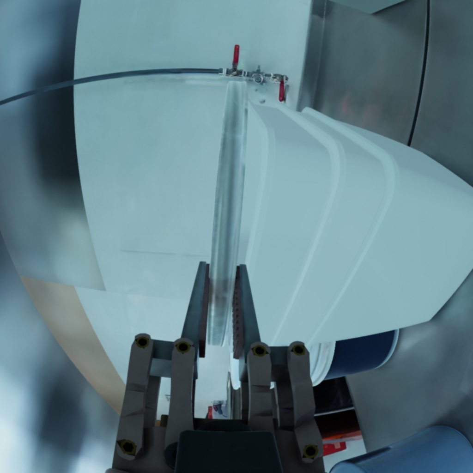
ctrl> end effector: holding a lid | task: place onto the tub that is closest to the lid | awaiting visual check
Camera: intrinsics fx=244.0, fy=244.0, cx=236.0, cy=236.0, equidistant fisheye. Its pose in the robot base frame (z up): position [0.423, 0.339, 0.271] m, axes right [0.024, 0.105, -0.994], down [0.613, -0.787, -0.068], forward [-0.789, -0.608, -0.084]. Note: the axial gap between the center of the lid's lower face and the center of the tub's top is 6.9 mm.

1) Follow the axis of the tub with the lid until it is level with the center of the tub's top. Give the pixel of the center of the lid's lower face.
(236, 214)

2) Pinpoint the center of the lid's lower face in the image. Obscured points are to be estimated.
(230, 213)

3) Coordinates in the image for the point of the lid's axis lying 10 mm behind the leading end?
(221, 213)

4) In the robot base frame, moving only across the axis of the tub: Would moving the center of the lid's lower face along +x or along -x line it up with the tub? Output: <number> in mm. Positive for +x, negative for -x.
-1

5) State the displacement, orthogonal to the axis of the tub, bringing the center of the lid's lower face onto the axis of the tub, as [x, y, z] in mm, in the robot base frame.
[-1.3, 0.9, 0.0]

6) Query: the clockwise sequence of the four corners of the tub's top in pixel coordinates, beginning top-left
(243, 96), (268, 137), (227, 359), (227, 233)

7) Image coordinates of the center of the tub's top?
(236, 212)

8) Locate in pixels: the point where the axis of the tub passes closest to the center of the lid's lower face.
(230, 212)

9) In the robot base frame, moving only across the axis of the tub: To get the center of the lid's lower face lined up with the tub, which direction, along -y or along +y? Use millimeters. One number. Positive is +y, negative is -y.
1

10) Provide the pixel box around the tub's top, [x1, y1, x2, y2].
[227, 96, 268, 359]
